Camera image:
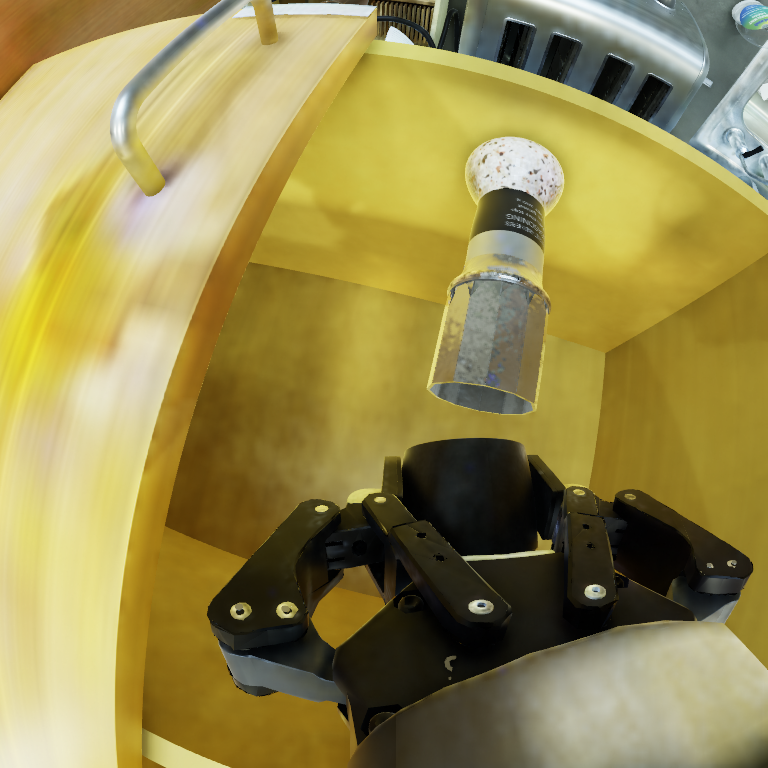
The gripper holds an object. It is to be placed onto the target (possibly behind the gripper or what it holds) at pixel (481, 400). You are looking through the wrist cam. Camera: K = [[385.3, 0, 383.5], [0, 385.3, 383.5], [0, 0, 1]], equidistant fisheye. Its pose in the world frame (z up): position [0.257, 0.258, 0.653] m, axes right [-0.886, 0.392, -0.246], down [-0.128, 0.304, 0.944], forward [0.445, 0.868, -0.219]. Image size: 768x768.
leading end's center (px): (464, 450)
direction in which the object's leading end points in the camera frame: [0.01, -0.94, 0.35]
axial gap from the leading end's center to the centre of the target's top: 24 mm
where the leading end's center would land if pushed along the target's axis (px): (476, 396)

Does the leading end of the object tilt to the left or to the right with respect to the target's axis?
left

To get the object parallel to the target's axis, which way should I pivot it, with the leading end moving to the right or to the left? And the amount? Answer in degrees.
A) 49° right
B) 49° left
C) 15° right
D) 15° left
C

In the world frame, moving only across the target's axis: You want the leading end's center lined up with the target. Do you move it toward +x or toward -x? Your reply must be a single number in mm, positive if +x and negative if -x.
-1

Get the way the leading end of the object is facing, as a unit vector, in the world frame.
[0.26, 0.03, -0.96]

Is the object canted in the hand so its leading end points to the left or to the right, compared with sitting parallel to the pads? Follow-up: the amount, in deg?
0°

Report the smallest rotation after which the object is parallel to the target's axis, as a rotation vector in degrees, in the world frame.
[-1, 15, 0]

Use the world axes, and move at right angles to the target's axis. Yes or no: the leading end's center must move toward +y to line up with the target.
yes

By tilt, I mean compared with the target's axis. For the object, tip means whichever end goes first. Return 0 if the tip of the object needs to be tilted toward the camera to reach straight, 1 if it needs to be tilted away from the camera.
0

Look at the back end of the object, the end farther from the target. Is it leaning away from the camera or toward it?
Toward it

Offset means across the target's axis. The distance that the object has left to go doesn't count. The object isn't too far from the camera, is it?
No, it isn't.

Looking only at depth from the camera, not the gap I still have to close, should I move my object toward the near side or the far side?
Toward the far side.
